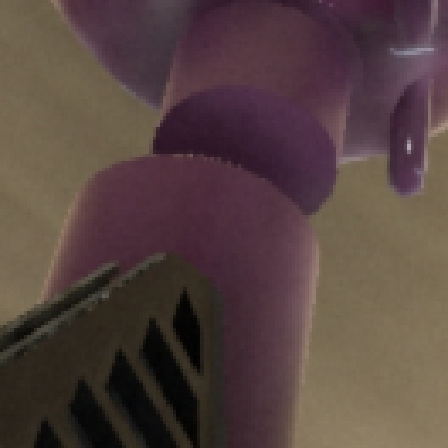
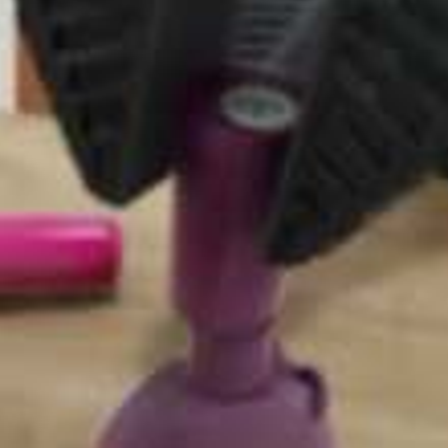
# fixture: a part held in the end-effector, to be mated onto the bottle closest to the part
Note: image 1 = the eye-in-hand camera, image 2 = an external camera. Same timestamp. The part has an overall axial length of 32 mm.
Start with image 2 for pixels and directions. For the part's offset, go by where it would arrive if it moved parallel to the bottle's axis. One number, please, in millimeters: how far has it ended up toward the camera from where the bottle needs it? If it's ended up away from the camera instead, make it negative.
+2 mm
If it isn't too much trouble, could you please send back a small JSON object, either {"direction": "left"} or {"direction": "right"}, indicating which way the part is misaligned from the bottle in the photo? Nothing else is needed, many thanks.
{"direction": "left"}
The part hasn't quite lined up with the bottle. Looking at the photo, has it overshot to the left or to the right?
It has overshot to the left.
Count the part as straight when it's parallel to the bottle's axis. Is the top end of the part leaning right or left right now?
Right
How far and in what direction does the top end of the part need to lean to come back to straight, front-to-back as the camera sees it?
8° away from the camera
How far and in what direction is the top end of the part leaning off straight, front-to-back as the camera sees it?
8° toward the camera
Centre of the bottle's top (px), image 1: (244, 161)
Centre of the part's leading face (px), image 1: (195, 233)
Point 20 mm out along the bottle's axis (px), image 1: (198, 396)
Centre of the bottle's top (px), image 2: (231, 318)
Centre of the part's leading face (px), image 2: (224, 293)
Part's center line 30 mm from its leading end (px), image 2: (252, 108)
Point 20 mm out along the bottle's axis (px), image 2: (242, 191)
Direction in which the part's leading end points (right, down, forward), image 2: [-0.22, 0.84, 0.50]
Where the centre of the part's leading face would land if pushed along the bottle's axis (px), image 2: (221, 328)
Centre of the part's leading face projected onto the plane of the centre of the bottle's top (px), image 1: (208, 173)
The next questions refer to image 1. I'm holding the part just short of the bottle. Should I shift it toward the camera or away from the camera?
I should shift it toward the camera.
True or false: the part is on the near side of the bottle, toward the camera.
False
